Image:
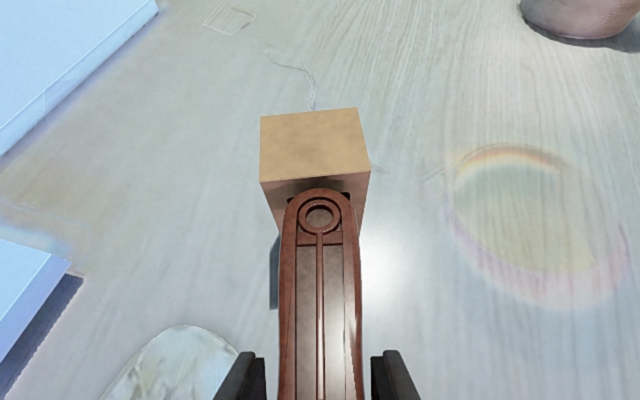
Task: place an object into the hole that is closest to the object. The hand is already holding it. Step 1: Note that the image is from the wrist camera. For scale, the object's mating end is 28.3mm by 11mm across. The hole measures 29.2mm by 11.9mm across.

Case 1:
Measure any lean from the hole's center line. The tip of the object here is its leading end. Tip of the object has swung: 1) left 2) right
2

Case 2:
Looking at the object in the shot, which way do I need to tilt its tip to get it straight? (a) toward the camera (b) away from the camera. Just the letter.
a

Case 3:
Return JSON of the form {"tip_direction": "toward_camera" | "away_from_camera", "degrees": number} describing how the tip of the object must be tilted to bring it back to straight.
{"tip_direction": "toward_camera", "degrees": 8}

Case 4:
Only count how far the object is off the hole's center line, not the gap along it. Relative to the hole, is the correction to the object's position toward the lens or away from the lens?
Away from the lens

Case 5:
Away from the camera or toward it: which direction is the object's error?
Toward the camera.
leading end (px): (319, 194)
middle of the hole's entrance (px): (319, 201)
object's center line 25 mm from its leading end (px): (319, 246)
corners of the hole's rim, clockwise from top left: (286, 198), (350, 191), (349, 204), (289, 210)
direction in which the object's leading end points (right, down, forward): [-0.01, -0.78, 0.62]
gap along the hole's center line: 5 mm
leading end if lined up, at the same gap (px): (319, 209)
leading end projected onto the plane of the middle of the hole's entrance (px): (318, 185)
